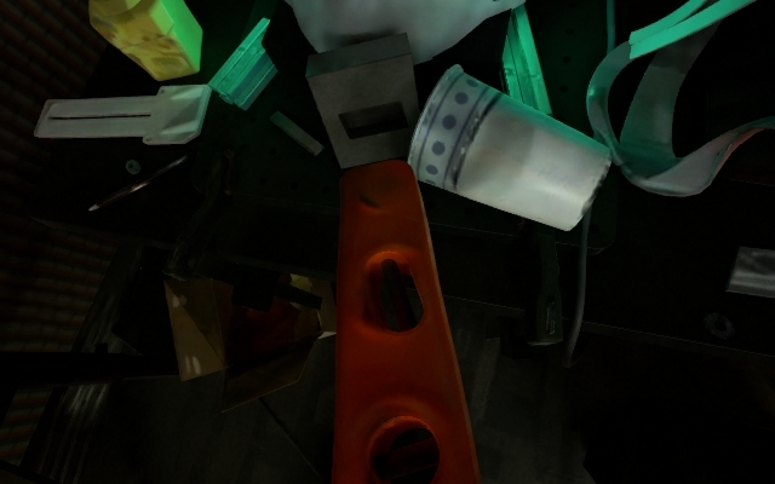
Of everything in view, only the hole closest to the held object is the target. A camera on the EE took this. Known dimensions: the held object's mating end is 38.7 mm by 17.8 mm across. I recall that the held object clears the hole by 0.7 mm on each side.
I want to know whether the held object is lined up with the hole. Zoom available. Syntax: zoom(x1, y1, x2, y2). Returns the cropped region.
zoom(210, 74, 620, 484)
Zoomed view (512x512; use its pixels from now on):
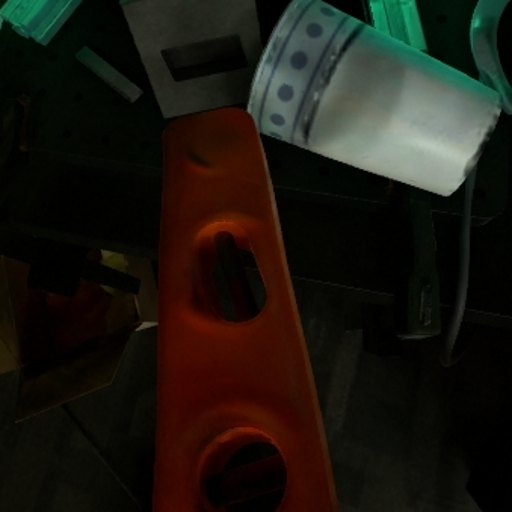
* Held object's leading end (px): [212, 125]
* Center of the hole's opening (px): [205, 58]
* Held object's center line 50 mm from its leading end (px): [221, 219]
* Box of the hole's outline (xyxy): [160, 33, 248, 81]
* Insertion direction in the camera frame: [-0.07, -0.78, 0.62]
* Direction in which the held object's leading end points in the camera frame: [-0.08, -0.78, 0.62]
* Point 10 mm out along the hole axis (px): [206, 71]
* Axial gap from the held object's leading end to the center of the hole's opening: 48.7 mm
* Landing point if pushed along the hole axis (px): [206, 58]
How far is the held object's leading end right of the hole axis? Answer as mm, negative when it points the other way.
0.7
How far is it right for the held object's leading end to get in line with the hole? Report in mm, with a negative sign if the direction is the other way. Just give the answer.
-0.7
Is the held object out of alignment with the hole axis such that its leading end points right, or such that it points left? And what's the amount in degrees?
Left, 0.5°
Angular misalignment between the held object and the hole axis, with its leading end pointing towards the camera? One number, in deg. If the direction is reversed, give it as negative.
-0.2
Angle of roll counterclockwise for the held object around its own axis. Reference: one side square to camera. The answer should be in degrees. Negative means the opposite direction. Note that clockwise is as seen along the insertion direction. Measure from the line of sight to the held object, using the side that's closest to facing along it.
7.3
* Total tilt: 0.5°
